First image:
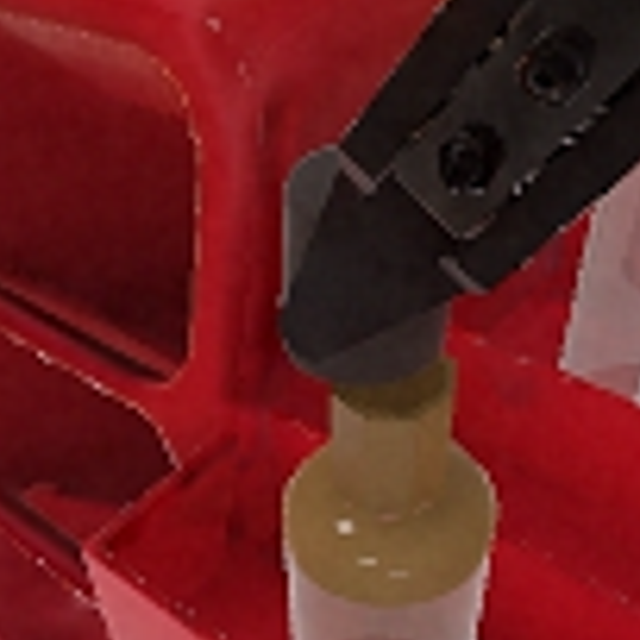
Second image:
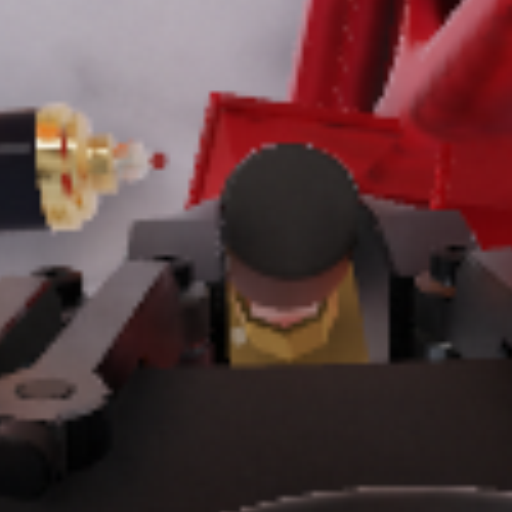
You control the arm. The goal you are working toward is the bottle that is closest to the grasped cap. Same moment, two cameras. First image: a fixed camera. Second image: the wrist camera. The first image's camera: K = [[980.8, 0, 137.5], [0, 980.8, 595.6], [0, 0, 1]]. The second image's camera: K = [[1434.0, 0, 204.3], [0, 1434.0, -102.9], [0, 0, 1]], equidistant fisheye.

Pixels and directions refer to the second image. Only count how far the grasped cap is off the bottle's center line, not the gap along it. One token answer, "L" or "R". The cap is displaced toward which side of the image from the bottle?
R
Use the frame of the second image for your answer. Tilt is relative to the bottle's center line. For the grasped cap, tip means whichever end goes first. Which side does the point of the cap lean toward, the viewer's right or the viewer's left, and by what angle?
The viewer's left, 4.1°
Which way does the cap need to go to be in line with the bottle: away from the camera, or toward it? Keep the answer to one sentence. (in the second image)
It needs to go toward the camera.
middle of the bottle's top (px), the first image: [393, 377]
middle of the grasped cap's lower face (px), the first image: [361, 338]
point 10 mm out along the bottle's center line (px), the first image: [396, 318]
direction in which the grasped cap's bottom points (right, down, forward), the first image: [0.10, 0.63, 0.77]
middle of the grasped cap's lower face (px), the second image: [285, 247]
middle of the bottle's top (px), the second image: [283, 285]
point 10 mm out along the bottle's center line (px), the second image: [280, 269]
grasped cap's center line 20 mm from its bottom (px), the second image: [290, 214]
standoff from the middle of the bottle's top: 4 mm
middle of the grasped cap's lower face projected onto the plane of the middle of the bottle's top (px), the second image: [286, 254]
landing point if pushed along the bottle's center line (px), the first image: [361, 364]
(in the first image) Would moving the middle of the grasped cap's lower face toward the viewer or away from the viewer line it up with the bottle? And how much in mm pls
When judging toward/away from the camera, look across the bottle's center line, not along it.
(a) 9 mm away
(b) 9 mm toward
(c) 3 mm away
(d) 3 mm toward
d
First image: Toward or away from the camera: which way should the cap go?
Toward the camera
